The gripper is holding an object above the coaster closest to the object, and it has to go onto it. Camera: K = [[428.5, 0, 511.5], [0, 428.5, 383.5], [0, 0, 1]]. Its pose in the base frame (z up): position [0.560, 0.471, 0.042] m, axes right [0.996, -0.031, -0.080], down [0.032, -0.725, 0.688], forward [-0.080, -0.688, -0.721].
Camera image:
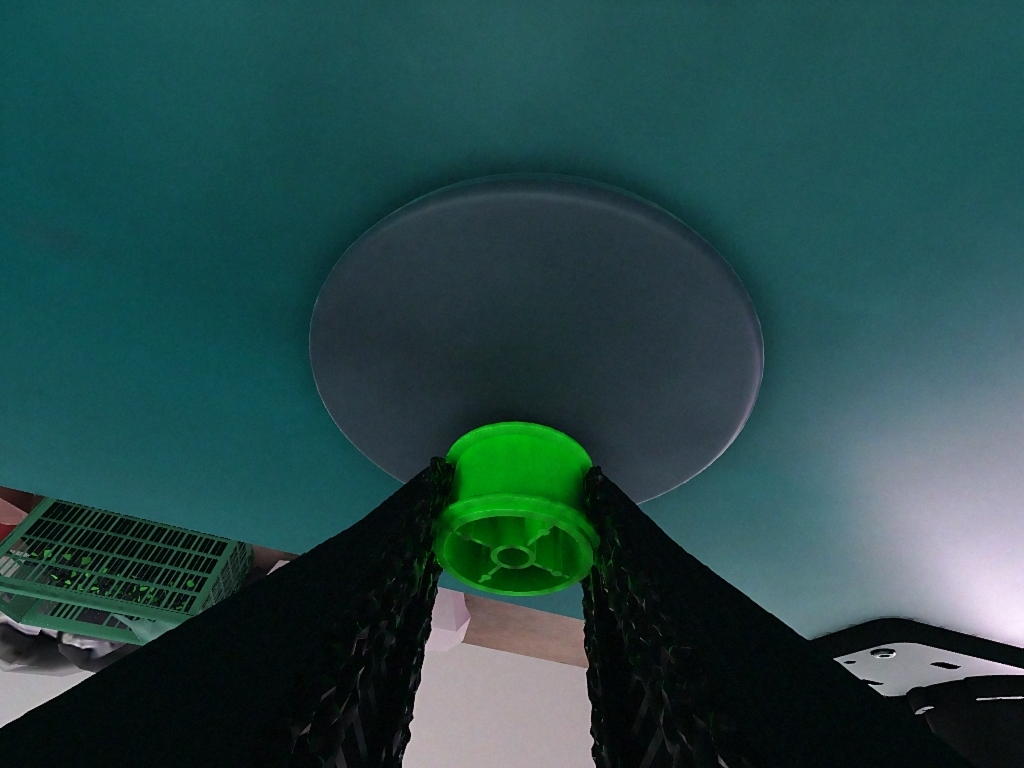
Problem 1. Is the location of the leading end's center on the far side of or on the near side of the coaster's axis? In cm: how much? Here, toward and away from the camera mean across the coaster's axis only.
far side, 0.88 cm
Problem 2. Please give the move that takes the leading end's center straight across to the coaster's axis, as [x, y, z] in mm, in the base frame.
[1.4, 8.7, 0.0]
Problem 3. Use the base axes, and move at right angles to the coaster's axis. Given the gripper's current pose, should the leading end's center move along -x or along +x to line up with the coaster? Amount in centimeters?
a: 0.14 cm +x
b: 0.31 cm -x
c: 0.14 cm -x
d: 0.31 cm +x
a
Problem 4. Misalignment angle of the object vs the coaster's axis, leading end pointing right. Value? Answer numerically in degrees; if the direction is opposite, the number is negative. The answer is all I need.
-1
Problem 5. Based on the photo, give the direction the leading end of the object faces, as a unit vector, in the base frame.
[-0.02, -0.09, -1.00]
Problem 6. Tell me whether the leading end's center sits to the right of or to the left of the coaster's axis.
left
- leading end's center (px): (518, 470)
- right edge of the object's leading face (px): (592, 476)
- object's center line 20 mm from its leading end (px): (513, 549)
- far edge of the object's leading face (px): (515, 514)
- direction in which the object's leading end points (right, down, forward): [0.06, -0.62, 0.78]
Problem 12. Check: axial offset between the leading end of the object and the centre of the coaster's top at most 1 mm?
no
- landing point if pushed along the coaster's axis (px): (521, 440)
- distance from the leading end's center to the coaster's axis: 0.89 cm
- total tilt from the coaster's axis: 5°
